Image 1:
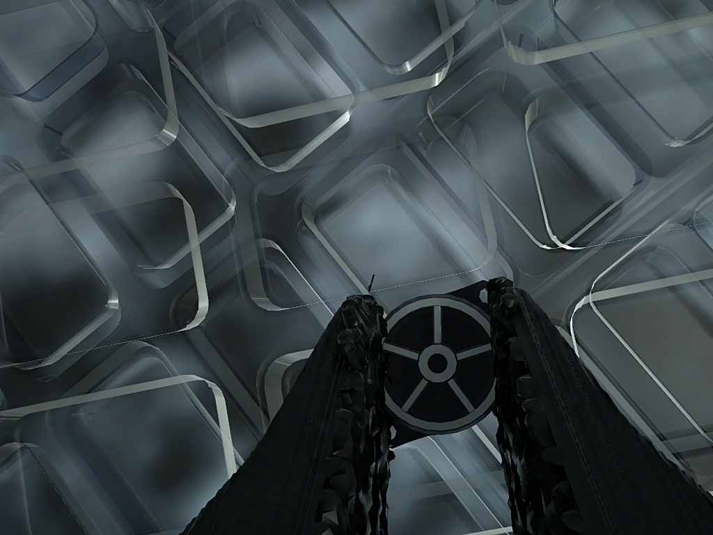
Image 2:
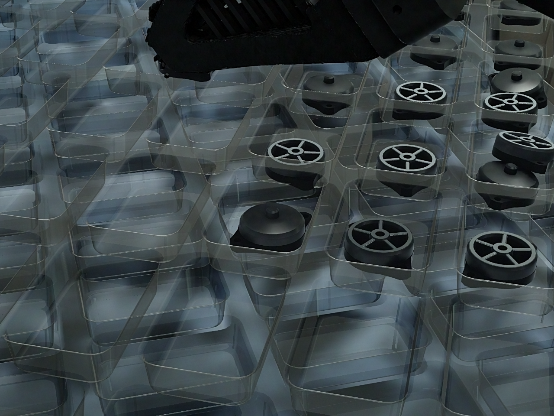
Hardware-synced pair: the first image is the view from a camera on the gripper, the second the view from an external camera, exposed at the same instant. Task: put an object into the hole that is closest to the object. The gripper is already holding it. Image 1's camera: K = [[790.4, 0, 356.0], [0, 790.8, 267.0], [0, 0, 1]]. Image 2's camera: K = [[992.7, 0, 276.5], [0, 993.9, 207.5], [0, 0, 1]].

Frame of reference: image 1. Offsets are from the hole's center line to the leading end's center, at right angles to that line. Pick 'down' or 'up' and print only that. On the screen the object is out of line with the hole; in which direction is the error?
up

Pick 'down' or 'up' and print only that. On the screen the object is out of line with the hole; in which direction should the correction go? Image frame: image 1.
down

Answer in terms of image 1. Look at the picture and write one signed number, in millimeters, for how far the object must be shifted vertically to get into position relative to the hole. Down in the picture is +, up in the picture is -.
+8.0 mm

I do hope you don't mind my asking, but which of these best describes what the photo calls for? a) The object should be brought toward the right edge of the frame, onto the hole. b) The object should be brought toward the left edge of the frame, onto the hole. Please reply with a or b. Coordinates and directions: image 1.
b

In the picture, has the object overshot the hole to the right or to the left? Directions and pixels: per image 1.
It has overshot to the right.
